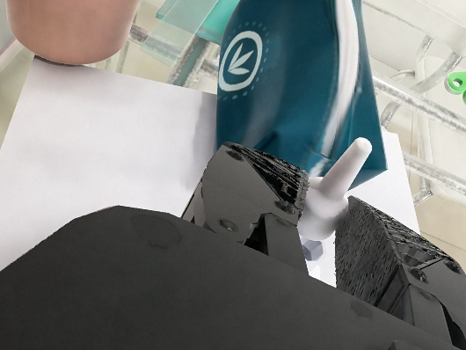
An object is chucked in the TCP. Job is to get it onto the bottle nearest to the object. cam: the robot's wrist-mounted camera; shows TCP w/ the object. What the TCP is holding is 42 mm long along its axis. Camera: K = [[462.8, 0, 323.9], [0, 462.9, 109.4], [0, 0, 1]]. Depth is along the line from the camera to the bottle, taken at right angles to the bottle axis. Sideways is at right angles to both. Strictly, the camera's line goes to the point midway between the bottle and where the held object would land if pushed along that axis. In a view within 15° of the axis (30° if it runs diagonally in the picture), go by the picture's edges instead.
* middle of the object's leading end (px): [309, 219]
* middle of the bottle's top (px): [311, 247]
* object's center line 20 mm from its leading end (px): [333, 186]
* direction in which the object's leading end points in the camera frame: [-0.44, 0.71, 0.54]
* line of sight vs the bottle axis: 32.6°
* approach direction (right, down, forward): [-0.44, 0.56, 0.70]
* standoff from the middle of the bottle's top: 23.6 mm
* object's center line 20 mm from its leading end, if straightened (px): [334, 196]
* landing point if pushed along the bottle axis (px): [285, 242]

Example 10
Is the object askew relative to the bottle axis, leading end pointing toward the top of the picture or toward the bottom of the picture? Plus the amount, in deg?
8.4° down

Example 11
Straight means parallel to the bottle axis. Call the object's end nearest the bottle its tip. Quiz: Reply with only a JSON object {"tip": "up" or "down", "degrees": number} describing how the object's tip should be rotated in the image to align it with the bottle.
{"tip": "up", "degrees": 8.4}

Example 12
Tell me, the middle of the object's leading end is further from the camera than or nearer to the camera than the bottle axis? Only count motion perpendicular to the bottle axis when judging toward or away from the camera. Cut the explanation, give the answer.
nearer

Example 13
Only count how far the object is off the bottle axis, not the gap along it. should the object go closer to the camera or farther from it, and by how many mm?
farther from the camera, 7.8 mm

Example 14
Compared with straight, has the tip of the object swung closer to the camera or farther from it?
closer

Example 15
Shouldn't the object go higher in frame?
No

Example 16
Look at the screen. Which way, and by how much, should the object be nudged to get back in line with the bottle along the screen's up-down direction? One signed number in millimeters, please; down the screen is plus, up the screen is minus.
+8.5 mm
